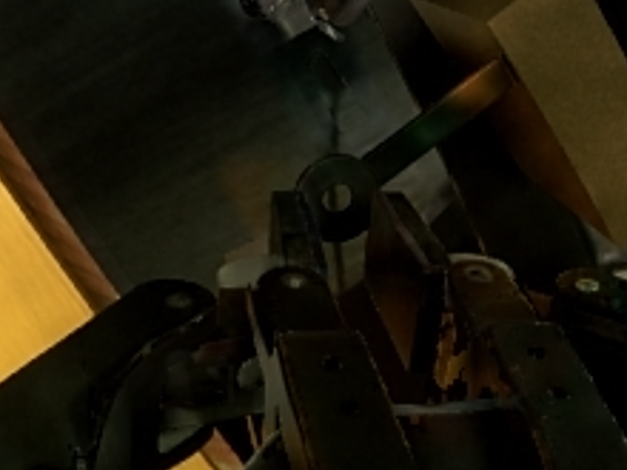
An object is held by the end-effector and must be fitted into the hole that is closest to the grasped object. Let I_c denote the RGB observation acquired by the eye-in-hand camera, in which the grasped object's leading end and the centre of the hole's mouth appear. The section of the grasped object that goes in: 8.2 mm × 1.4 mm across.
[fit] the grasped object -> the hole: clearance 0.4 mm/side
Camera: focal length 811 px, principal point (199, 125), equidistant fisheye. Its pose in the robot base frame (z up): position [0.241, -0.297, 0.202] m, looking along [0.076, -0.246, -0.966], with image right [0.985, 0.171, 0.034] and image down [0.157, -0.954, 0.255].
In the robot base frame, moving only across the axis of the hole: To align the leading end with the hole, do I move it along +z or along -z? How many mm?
3.5 mm -z
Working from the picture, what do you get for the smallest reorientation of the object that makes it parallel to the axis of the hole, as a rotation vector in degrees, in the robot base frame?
[0, 0, 0]
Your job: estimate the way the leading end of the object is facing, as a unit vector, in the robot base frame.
[0.67, 0.74, 0.00]
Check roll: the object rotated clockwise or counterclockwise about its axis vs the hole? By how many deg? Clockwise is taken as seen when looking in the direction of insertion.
Hard to tell from this view: somewhere between 14.0° clockwise and 22.0° counterclockwise. A closer look or another angle would help.
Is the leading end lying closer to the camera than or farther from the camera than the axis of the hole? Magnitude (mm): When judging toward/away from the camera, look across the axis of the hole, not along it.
Can't tell exactly from this view: probably between 11.0 mm closer and 2.0 mm farther. A closer look or another angle would help.
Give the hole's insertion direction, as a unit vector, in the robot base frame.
[0.68, 0.74, 0.00]
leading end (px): (506, 70)
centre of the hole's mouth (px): (509, 66)
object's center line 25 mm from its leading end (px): (414, 141)
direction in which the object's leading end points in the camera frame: [0.79, -0.60, -0.14]
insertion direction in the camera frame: [0.79, -0.60, -0.13]
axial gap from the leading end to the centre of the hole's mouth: 1.9 mm
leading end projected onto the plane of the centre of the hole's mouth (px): (512, 65)
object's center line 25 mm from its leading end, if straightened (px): (414, 141)
